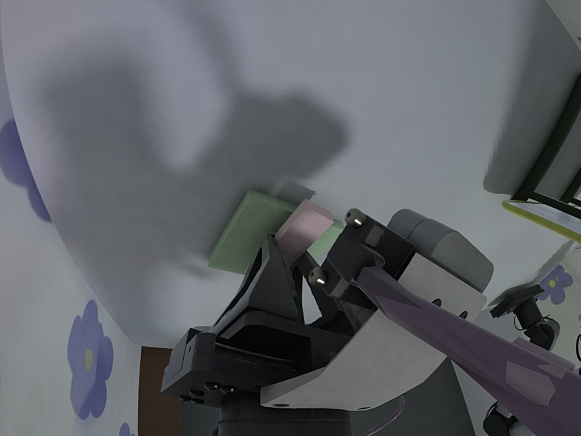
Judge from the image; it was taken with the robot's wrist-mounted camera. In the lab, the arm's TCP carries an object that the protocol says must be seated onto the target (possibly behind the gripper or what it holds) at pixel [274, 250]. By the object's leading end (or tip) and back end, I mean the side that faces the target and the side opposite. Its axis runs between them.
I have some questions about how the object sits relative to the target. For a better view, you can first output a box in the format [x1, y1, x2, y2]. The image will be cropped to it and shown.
[130, 80, 410, 360]
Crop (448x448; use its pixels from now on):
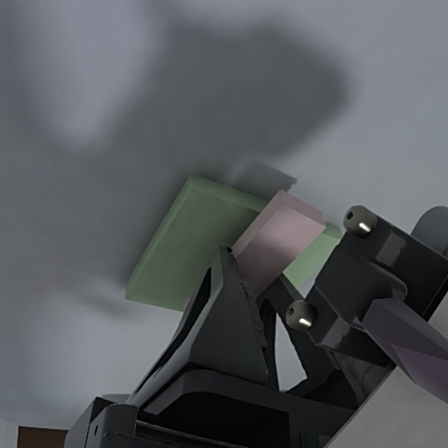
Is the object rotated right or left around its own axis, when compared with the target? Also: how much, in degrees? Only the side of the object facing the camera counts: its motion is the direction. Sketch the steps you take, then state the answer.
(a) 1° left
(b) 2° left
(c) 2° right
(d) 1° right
Across its leading end, its midline runs from (226, 254) to (266, 271)
Matched to the target, that would run from (225, 254) to (266, 271)
So it's rolled about 2° right
=> c
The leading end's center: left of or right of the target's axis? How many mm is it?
Right, 7.2 mm
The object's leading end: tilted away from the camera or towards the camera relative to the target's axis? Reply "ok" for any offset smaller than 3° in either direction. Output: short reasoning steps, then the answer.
Leading end at (246, 263)
10 mm back along its center line: (246, 281)
If it were straight, that would be at (249, 282)
The difference has a component of 1.7 px towards the camera
At about 1.48 px/mm, that's 1.7 / 1.48 = 1.1 mm
Its back end leans asin(1.1 / 10) = 6° that way, so its leading end points away from the camera
=> Away
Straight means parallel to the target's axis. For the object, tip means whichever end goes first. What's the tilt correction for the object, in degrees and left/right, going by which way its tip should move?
7° left
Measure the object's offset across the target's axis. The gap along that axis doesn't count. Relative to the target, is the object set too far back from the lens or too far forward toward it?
Too far forward toward the lens, 16.9 mm.
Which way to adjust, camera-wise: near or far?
Far.
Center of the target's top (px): (231, 272)
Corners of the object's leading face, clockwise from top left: (280, 188), (322, 211), (220, 318), (183, 304)
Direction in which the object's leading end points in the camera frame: [-0.03, -0.64, 0.77]
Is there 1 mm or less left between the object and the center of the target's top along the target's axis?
No
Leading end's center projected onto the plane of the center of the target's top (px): (243, 246)
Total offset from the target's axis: 18.4 mm
